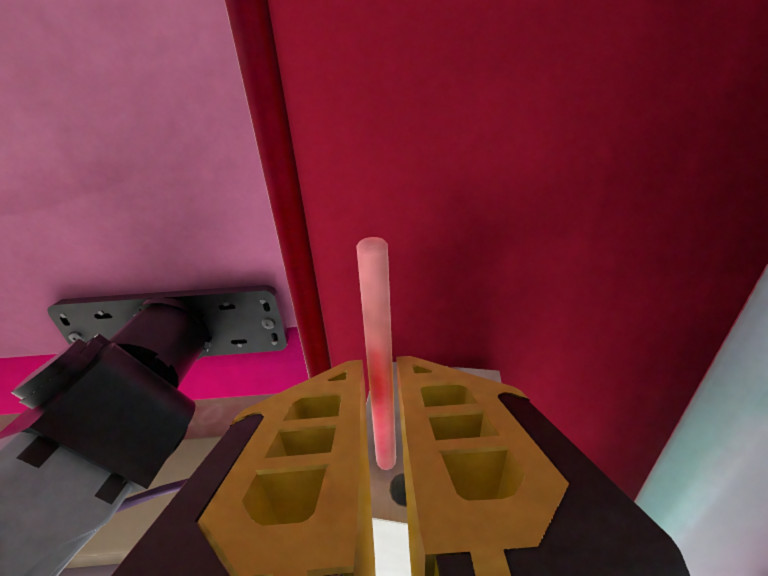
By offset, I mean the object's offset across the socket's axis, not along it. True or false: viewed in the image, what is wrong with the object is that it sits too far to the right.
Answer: False

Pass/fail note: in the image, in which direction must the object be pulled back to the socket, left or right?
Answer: Right

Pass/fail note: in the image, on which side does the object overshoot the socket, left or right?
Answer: Left

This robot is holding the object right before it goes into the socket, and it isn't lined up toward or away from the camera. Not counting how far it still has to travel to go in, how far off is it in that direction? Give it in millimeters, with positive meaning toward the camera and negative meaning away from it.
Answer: -8.0 mm
